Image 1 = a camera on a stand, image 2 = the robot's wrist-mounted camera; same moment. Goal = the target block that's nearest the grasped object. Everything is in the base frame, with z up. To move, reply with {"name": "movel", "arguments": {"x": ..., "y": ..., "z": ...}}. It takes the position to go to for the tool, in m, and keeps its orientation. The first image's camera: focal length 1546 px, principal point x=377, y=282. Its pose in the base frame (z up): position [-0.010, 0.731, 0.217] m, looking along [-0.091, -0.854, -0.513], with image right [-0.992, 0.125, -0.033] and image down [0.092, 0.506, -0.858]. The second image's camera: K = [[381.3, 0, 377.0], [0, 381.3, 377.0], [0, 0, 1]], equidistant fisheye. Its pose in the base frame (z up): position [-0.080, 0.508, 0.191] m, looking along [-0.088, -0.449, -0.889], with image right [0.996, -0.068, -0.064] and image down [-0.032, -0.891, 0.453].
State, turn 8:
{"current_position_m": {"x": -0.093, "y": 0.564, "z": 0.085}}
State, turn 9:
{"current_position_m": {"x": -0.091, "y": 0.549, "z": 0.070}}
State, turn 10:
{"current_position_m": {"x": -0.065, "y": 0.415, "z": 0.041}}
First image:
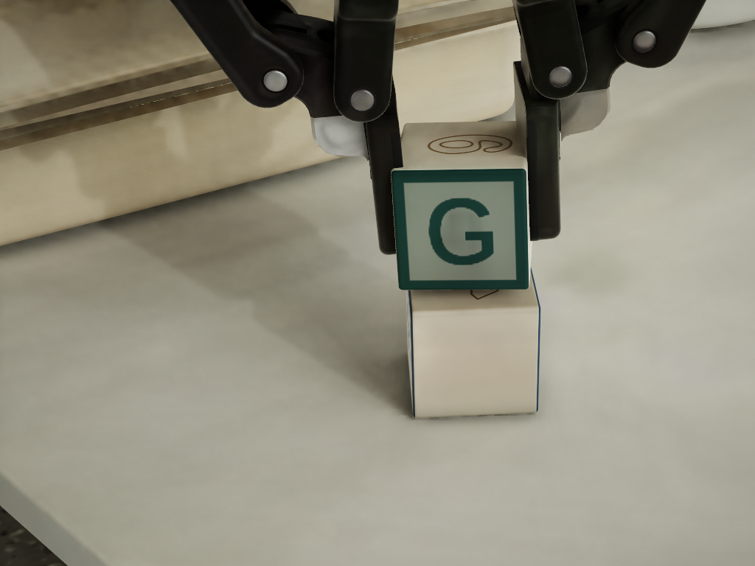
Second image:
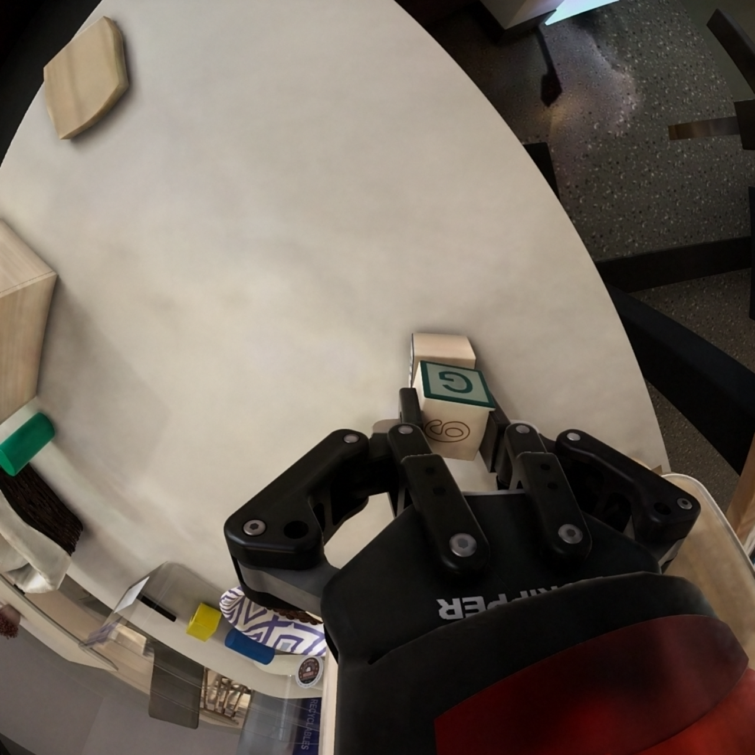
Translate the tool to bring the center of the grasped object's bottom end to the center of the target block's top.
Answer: {"name": "movel", "arguments": {"x": -0.065, "y": 0.417, "z": 0.038}}
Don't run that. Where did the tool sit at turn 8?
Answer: {"x": -0.093, "y": 0.564, "z": 0.085}
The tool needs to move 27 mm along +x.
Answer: {"name": "movel", "arguments": {"x": -0.038, "y": 0.415, "z": 0.041}}
